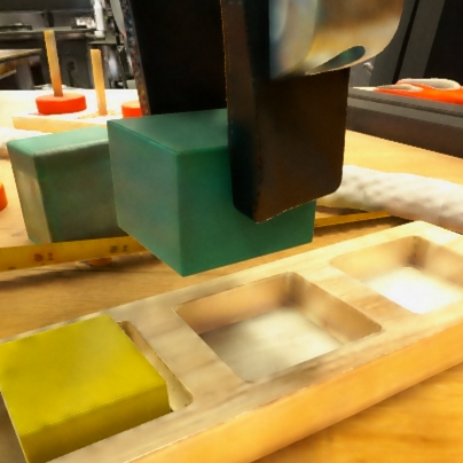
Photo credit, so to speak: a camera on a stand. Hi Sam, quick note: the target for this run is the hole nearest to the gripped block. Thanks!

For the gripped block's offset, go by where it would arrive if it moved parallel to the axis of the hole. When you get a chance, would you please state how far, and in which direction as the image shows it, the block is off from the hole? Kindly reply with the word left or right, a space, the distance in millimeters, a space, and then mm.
left 14.3 mm

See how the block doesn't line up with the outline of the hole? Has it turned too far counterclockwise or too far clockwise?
counterclockwise

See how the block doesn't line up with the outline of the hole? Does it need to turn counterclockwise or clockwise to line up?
clockwise

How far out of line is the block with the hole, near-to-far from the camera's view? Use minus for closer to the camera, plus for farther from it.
+3.0 mm

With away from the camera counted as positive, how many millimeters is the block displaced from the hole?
3.0 mm

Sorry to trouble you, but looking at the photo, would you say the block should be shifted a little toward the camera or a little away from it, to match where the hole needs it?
toward

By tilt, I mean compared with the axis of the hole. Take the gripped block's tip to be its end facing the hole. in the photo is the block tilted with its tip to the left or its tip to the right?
left

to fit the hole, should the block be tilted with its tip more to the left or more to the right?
right
